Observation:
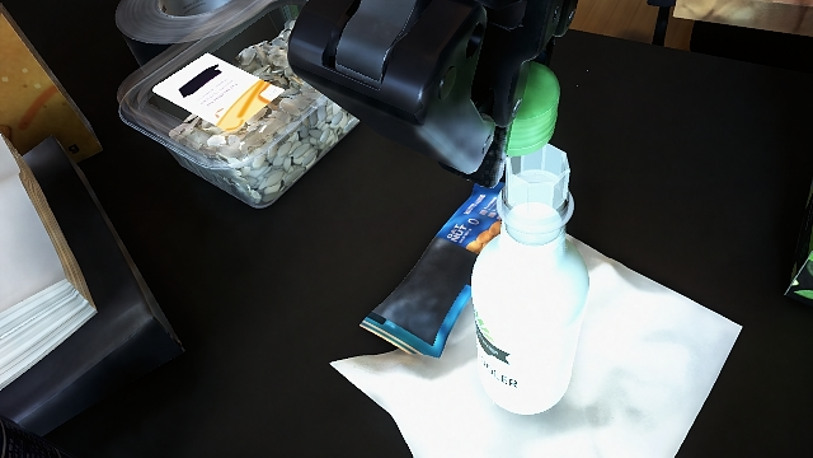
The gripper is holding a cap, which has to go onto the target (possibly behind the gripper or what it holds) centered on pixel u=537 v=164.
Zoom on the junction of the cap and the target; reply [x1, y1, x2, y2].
[430, 10, 640, 220]
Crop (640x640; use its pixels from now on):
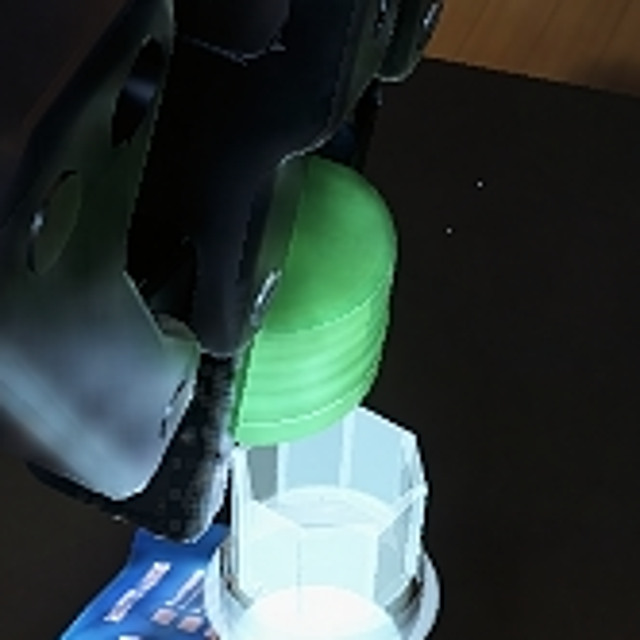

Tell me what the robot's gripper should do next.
Swing the cap's back end 3° left and 8° away from the camera, pivoting on its bottom. Shift the cap 8.1 mm right and 8.5 mm toward the camera. Then push it straight on.
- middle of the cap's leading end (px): (255, 347)
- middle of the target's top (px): (327, 469)
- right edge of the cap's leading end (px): (380, 352)
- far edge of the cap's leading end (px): (261, 255)
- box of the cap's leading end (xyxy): [132, 254, 379, 446]
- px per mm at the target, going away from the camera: 6.8
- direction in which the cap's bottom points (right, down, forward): [0.10, 0.50, 0.86]
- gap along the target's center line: 9.4 mm
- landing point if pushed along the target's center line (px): (253, 412)
